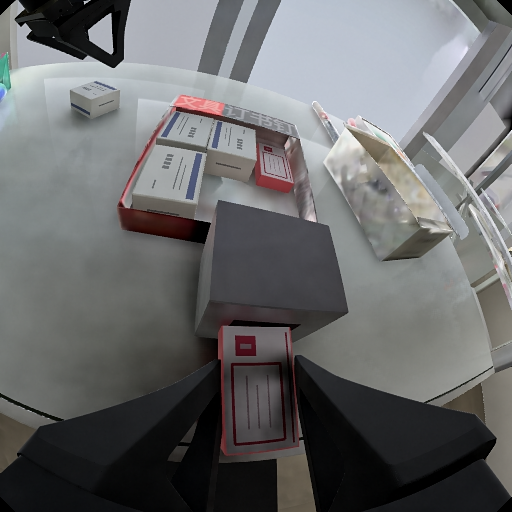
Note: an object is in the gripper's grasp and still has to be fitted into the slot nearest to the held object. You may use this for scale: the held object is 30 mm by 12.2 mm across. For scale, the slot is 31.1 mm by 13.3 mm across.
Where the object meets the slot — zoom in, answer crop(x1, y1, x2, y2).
crop(170, 280, 360, 470)
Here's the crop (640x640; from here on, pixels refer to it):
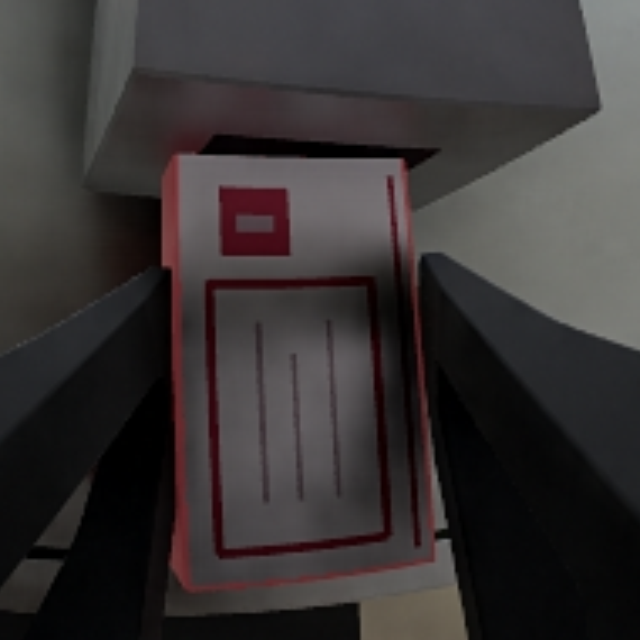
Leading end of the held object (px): (281, 168)
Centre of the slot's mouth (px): (317, 157)
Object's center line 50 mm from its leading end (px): (300, 548)
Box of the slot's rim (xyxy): [191, 133, 444, 176]
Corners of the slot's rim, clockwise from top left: (215, 133), (444, 149), (400, 176), (191, 162)
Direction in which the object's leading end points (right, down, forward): [-0.05, -0.86, 0.51]
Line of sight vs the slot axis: 74 degrees
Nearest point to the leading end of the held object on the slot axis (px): (317, 168)
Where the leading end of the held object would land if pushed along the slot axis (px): (281, 157)
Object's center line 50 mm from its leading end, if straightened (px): (292, 552)
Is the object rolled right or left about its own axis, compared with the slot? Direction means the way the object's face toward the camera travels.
Left
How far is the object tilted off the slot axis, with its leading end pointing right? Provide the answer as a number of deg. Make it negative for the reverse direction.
-1
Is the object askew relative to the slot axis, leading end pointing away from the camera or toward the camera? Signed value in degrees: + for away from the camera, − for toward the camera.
-2
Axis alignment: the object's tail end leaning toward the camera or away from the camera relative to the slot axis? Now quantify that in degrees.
Away, 2 degrees
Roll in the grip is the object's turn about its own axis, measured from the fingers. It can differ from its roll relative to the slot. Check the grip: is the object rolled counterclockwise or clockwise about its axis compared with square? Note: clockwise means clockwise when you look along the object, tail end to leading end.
Clockwise
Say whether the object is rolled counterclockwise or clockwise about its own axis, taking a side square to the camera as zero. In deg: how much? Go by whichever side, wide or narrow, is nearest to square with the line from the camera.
Clockwise, 15 degrees
